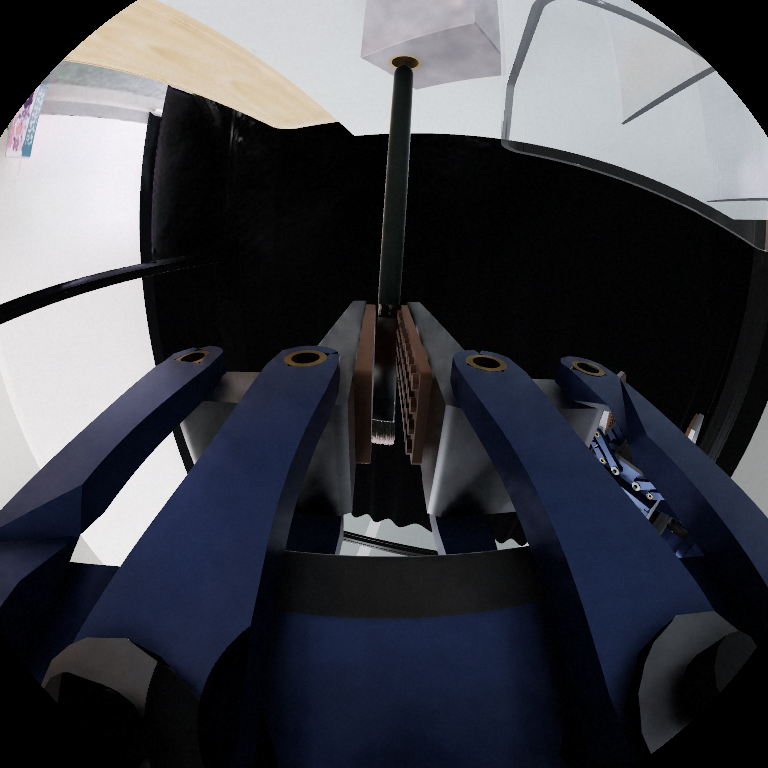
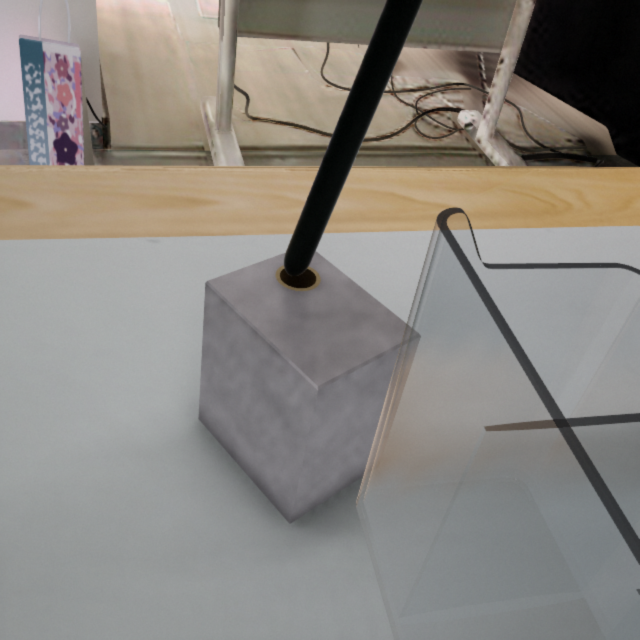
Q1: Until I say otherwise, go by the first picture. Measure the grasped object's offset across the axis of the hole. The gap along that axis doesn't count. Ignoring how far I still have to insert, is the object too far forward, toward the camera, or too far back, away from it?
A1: It's too far back.

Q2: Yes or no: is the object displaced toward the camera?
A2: No

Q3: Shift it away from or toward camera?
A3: Toward

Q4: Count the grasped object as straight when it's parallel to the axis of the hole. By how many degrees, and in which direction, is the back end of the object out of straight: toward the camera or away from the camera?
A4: 11.6°, toward the camera

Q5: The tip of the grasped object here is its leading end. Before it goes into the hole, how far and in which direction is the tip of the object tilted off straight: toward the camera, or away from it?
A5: 11.6° away from the camera
